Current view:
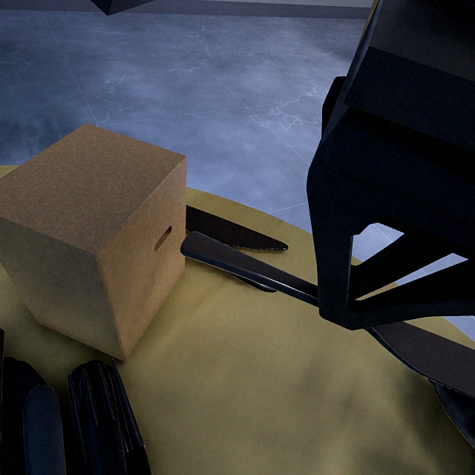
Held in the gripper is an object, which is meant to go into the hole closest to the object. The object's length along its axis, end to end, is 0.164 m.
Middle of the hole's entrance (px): [163, 238]
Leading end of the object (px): [185, 241]
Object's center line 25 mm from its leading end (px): [239, 264]
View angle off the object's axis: 75.9°
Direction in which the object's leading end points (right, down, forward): [-0.92, -0.38, 0.11]
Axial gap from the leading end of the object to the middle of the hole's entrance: 8.6 mm
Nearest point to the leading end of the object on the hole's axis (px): [181, 245]
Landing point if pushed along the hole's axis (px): [166, 234]
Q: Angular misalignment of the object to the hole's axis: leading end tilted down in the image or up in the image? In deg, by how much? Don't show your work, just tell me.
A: Up, 2.4°
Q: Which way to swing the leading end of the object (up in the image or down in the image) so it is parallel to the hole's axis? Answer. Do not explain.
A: Down
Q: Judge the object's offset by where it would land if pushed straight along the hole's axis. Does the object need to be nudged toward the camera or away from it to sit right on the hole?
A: Toward it
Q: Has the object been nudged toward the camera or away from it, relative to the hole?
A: Away from it
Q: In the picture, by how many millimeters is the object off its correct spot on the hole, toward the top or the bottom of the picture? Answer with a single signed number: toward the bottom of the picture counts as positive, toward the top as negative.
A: -2.1 mm
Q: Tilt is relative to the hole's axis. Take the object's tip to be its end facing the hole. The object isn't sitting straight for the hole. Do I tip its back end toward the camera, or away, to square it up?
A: Toward
